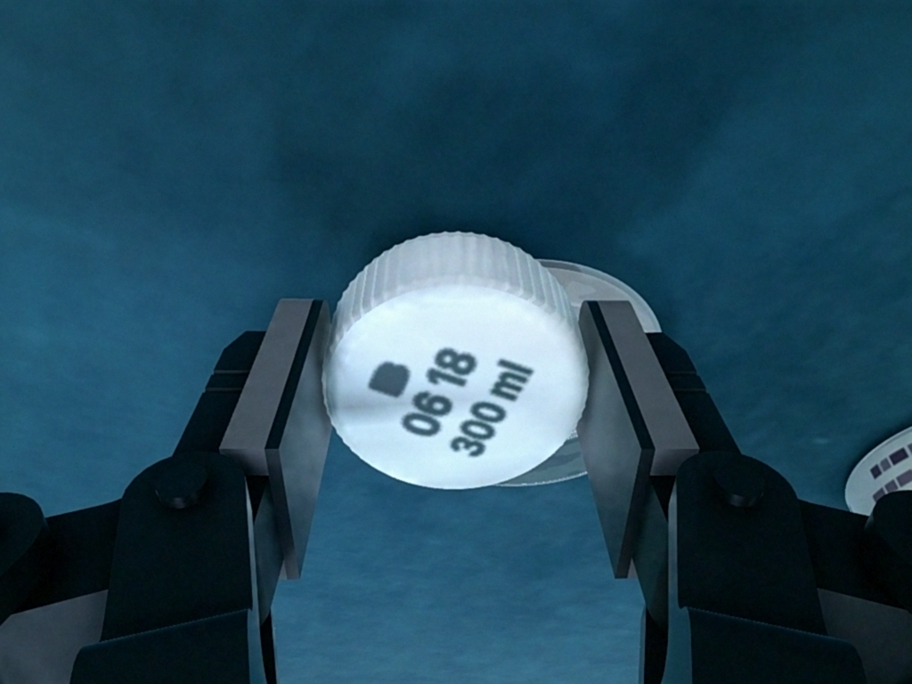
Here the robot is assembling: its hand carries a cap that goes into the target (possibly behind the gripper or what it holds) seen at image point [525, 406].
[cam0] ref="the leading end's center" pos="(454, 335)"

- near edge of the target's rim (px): (522, 303)
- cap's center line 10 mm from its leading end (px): (455, 370)
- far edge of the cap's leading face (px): (464, 421)
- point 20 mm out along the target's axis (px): (535, 491)
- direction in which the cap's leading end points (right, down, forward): [-0.01, -0.56, 0.83]
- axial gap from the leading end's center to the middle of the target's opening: 0.0062 m
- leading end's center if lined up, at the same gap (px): (528, 431)
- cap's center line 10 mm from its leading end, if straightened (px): (455, 379)
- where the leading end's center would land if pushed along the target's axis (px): (453, 309)
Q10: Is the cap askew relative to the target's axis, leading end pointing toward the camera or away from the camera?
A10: away
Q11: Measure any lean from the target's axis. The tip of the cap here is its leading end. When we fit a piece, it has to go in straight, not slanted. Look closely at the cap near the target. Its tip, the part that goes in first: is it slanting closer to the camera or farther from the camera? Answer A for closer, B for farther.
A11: B
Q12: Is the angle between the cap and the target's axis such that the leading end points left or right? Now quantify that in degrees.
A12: left, 1°
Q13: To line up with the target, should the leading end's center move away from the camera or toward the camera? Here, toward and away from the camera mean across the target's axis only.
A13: away
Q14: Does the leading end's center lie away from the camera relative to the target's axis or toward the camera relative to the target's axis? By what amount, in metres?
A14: toward, 0.0291 m
